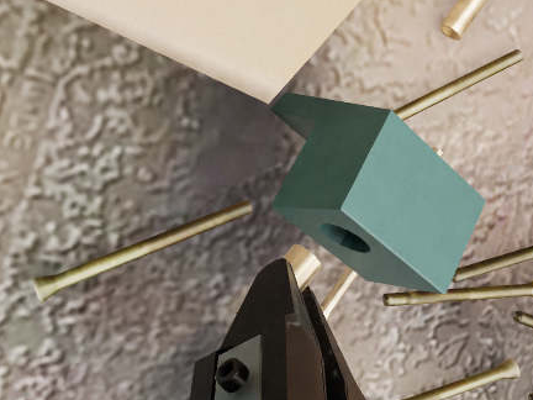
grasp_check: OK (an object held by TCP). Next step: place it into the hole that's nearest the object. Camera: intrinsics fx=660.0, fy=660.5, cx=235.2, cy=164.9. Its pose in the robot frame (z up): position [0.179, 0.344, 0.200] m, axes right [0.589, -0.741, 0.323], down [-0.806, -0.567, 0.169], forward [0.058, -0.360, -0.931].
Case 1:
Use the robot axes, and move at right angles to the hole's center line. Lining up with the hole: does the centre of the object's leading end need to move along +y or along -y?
-y

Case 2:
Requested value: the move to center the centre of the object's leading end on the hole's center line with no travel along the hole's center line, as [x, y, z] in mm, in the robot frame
[-1.5, -10.6, -5.4]

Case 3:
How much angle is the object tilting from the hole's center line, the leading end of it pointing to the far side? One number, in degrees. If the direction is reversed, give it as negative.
2

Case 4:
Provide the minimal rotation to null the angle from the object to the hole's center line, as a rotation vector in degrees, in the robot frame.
[3, 5, 11]

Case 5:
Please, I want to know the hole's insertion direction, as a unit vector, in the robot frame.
[0.96, 0.00, -0.27]

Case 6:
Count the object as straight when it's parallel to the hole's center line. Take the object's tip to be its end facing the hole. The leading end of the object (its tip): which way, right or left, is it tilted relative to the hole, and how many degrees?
Right, 12°

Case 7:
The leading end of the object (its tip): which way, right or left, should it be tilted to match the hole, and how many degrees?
Left, 12°

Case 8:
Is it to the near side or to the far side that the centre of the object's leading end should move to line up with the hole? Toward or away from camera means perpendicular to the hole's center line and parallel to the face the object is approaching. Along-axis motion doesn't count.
far side

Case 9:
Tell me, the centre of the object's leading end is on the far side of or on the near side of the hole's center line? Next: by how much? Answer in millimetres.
near side, 10.5 mm

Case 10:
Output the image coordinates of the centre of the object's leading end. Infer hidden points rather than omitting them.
x=307, y=256

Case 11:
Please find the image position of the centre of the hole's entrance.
x=344, y=238

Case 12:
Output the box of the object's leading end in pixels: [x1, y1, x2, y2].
[293, 244, 321, 268]

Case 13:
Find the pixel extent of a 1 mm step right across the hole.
4.1

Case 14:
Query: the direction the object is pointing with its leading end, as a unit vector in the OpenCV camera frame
[0.65, -0.69, 0.30]

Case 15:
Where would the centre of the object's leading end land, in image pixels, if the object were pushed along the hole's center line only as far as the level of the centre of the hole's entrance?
x=328, y=215

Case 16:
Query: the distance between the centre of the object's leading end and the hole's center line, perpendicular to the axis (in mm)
12.0 mm
